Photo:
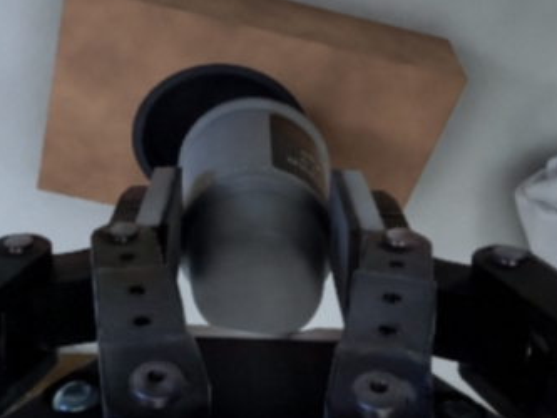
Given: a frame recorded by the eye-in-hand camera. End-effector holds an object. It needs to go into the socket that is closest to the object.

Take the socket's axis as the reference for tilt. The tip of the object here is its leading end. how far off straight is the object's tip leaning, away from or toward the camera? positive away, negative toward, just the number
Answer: +13°

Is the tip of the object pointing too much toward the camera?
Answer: No

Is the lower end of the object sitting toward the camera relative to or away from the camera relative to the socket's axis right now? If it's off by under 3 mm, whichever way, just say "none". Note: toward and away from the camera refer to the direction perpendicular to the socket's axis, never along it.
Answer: away

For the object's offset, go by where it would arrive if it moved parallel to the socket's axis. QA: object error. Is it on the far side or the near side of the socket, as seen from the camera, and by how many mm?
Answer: Far side, 5 mm

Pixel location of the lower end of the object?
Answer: [253, 167]

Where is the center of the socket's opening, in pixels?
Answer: [220, 142]

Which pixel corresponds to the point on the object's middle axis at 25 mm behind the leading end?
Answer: [254, 202]

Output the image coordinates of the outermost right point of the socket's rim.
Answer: [300, 144]

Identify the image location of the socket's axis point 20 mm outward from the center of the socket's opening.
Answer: [218, 181]

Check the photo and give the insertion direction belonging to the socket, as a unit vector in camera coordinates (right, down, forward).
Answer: [0.04, -0.57, 0.82]

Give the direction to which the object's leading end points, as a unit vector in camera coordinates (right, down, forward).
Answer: [0.04, -0.37, 0.93]

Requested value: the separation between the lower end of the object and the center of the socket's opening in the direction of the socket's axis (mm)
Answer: 6 mm

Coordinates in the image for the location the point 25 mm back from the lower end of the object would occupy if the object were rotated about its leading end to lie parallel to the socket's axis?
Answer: [253, 219]

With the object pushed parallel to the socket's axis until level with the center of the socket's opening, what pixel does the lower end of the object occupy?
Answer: [253, 156]
